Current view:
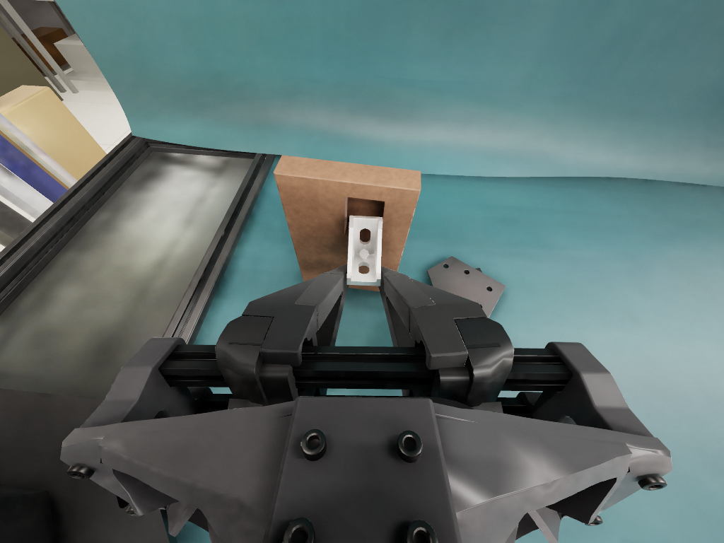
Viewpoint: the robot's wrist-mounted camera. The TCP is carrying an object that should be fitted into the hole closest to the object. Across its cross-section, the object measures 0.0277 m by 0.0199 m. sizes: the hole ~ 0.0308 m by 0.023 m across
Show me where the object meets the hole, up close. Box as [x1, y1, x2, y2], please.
[310, 180, 430, 300]
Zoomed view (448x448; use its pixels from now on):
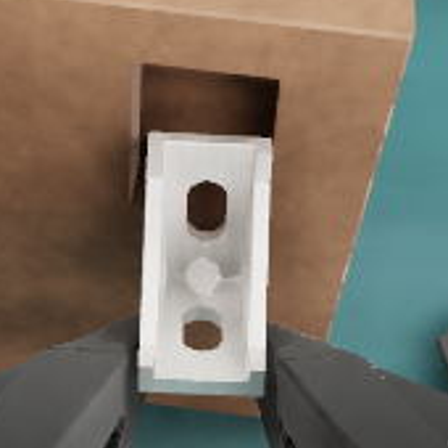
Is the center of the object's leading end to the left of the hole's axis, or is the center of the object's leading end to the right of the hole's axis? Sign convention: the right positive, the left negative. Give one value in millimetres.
+2
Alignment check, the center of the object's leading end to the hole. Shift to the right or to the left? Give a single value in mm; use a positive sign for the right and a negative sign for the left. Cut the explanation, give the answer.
-2
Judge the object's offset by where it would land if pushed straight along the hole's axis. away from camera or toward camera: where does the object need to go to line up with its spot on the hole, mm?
toward camera, 7 mm
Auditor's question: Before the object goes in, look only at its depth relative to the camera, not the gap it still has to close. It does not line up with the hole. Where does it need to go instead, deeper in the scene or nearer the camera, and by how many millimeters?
Nearer the camera, 7 mm
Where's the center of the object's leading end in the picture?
(205, 212)
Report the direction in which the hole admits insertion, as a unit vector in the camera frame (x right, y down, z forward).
[0.12, -0.82, 0.55]
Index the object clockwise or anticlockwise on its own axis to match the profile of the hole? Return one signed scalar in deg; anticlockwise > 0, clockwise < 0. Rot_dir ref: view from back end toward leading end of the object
-2
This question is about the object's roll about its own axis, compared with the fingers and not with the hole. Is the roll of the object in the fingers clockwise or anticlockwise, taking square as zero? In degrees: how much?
Clockwise, 2°
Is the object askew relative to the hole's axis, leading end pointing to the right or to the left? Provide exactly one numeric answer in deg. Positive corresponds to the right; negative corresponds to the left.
-4
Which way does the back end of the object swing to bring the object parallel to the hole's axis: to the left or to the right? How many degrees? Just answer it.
Left, 4°
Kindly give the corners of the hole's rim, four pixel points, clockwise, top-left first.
(127, 61), (284, 79), (262, 220), (130, 204)
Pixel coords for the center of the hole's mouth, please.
(200, 147)
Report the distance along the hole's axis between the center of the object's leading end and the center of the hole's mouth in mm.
7 mm
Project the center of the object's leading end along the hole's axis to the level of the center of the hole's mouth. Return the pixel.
(210, 182)
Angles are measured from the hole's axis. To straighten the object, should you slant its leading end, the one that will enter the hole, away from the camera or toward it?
toward
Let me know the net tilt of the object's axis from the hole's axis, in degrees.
17°
